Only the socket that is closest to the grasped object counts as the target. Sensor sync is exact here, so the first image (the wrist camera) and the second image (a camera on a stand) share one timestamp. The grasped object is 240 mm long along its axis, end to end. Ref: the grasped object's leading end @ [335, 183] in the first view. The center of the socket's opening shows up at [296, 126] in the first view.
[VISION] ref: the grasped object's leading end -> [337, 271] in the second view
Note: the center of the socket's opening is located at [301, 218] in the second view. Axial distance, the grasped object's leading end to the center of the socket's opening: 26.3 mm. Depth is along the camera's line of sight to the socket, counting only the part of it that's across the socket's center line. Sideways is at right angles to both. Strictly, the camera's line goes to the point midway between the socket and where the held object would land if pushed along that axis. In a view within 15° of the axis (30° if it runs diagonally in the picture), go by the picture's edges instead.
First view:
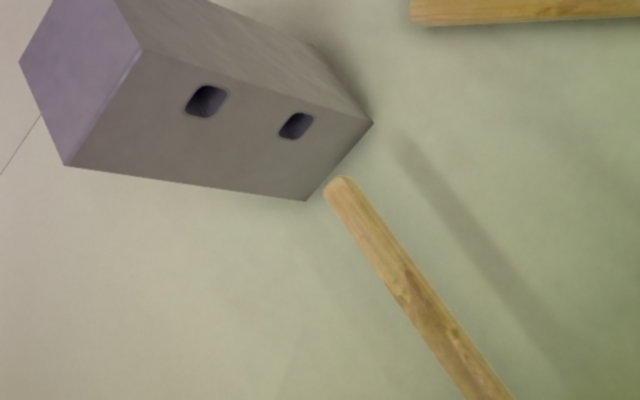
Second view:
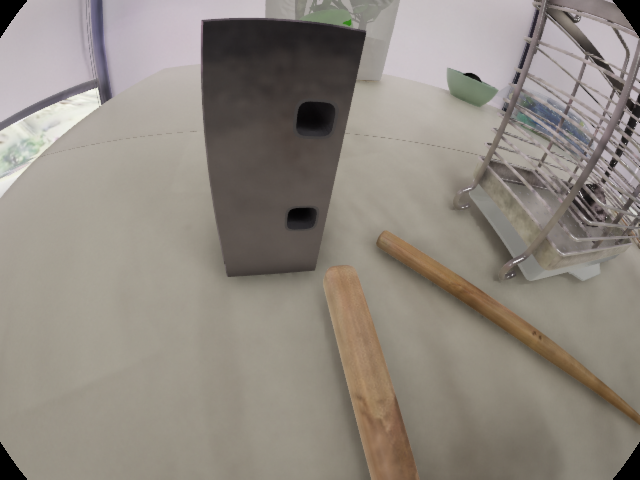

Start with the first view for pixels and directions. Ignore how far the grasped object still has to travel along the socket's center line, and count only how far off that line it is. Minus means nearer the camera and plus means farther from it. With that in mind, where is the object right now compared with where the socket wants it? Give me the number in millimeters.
-8.0 mm
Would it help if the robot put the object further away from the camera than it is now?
Yes
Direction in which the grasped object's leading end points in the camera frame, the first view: [-0.51, -0.73, 0.45]
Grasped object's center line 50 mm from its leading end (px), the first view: [455, 351]
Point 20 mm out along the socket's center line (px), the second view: [314, 269]
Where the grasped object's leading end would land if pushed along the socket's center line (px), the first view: [285, 112]
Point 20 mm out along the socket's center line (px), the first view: [332, 178]
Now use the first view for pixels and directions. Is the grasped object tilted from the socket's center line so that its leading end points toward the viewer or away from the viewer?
Toward
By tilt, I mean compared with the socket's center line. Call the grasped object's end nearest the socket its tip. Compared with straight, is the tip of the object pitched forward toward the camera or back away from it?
The tip is pitched forward toward the camera.
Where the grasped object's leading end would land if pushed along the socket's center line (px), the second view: [315, 200]
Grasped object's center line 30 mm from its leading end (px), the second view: [373, 400]
